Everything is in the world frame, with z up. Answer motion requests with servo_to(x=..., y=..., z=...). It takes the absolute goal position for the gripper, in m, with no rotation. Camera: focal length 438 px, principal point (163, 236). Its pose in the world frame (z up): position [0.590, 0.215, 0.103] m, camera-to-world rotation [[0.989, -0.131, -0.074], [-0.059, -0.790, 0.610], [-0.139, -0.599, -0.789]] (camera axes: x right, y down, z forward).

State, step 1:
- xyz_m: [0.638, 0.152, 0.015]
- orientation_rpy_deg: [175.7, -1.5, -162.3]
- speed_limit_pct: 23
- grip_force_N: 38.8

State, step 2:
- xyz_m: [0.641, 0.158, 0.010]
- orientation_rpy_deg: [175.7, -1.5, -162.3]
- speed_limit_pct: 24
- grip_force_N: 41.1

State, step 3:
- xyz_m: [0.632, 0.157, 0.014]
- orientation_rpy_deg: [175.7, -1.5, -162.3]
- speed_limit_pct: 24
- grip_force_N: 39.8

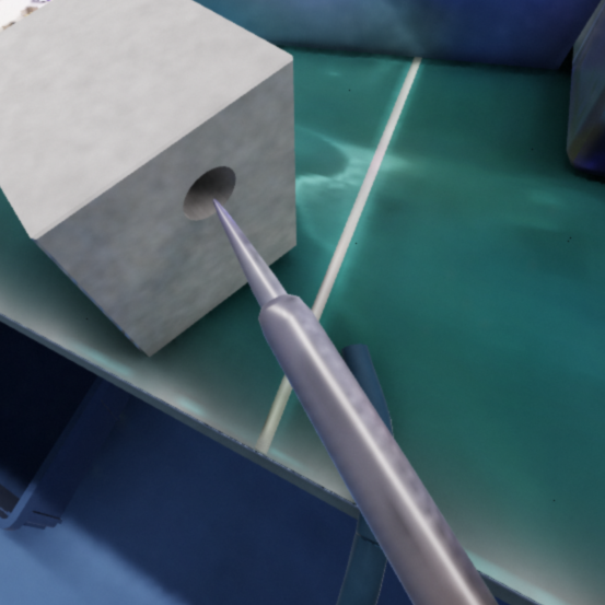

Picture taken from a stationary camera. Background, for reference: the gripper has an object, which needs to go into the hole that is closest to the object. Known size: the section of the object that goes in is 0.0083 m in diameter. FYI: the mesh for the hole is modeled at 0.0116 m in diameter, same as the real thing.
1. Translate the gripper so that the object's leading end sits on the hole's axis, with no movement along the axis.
servo_to(x=0.632, y=0.157, z=0.014)

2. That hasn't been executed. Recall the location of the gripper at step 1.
[0.638, 0.152, 0.015]

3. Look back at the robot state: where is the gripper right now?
[0.632, 0.157, 0.014]
